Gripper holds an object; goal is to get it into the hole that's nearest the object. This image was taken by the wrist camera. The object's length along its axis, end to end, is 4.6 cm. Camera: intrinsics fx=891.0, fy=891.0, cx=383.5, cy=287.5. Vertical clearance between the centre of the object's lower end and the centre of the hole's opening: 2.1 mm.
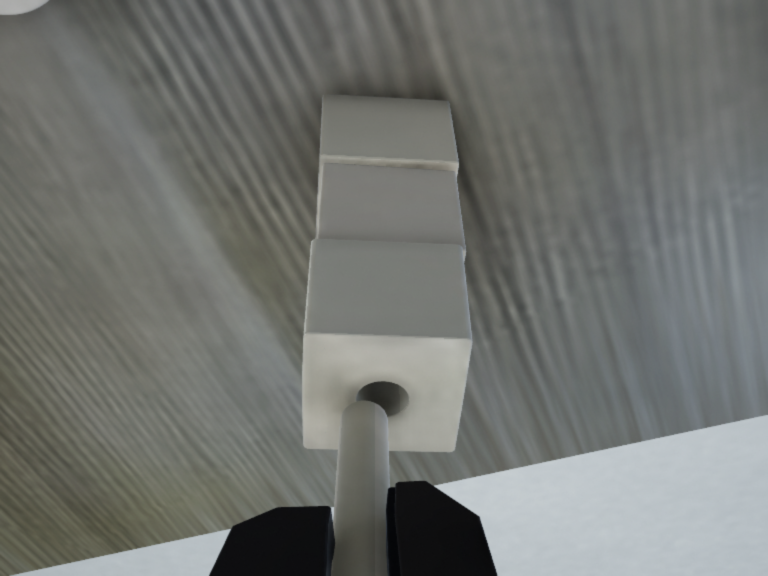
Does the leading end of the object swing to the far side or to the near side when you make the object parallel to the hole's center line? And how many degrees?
Near side, 18 degrees

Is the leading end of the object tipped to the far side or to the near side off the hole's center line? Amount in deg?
Far side, 18 degrees

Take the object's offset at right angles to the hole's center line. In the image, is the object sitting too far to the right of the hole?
No

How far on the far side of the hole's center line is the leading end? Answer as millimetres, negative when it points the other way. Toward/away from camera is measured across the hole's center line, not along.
3.0

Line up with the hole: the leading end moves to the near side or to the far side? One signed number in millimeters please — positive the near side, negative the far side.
3.0

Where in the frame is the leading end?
[363, 420]

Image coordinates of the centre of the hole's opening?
[382, 399]

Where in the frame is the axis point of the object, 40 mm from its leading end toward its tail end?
[360, 571]

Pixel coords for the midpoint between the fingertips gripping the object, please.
[361, 545]

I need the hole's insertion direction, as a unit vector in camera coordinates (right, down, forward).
[-0.02, -0.66, 0.75]

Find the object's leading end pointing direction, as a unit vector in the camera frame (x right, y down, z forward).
[-0.01, -0.39, 0.92]

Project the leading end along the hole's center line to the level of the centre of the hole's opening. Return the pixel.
[363, 411]

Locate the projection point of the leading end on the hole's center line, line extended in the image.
[382, 408]
